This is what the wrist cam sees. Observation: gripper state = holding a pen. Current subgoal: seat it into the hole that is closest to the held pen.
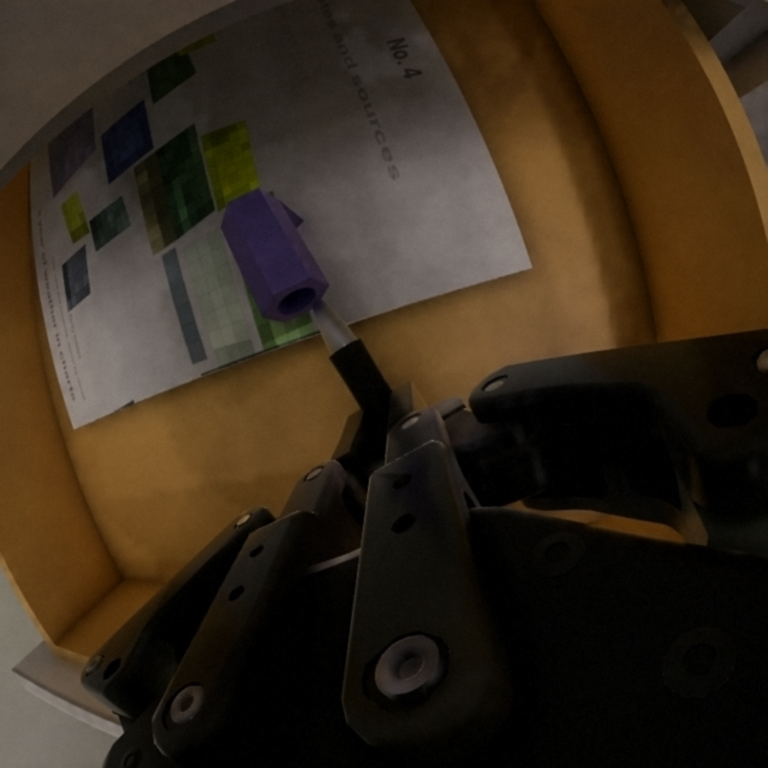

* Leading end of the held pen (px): (316, 302)
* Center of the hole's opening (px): (296, 301)
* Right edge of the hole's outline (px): (315, 290)
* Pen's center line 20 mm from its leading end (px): (350, 356)
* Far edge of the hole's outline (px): (301, 309)
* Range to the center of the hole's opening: 11.8 cm
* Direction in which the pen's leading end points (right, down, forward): [-0.52, -0.85, -0.05]
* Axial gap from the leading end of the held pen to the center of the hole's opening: 1.3 mm
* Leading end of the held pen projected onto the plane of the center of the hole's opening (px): (315, 298)
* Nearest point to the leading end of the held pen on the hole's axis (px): (298, 304)

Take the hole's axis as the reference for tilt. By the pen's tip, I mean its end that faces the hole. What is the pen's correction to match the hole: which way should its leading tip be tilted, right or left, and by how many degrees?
Right, 2 degrees

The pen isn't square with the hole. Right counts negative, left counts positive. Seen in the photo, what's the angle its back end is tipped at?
-2°

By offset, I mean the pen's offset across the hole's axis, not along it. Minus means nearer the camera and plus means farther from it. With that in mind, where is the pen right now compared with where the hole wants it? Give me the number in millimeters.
+4.5 mm

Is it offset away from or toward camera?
Away

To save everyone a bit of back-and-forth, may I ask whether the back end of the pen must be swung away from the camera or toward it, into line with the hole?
Toward

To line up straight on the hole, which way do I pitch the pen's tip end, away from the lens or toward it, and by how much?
Away from the lens, 14°
